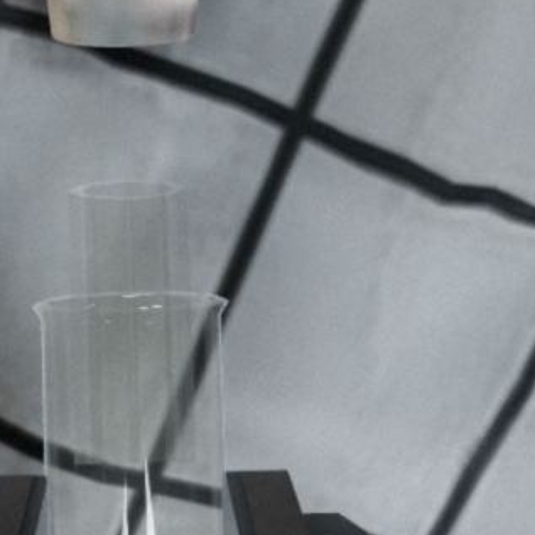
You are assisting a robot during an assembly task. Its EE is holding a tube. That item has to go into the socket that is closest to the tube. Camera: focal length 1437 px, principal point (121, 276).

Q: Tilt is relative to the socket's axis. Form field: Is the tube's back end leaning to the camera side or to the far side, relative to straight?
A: The back end leans 24° to the camera side.
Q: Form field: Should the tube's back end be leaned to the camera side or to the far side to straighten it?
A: The back end should be leaned 24° to the far side.
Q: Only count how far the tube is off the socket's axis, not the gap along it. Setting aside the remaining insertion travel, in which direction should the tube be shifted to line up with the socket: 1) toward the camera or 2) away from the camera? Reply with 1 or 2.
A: 1
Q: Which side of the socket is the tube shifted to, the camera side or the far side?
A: The far side, 2.2 mm.
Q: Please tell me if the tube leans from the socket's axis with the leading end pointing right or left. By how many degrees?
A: 1° left
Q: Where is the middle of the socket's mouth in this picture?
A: (123, 37)
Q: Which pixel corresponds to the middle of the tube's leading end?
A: (127, 189)
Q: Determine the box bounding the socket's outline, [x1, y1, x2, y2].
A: [58, 28, 186, 46]
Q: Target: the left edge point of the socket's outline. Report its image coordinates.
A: (58, 38)
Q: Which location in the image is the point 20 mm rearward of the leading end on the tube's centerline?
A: (132, 374)
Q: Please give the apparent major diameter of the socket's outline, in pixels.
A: 128
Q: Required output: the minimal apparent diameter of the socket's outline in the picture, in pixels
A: 18
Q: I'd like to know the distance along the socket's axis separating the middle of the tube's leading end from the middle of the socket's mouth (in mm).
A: 16.8
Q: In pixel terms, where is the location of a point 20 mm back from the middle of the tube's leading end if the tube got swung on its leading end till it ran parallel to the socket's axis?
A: (129, 362)
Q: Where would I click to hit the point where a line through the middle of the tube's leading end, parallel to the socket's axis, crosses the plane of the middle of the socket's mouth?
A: (124, 34)
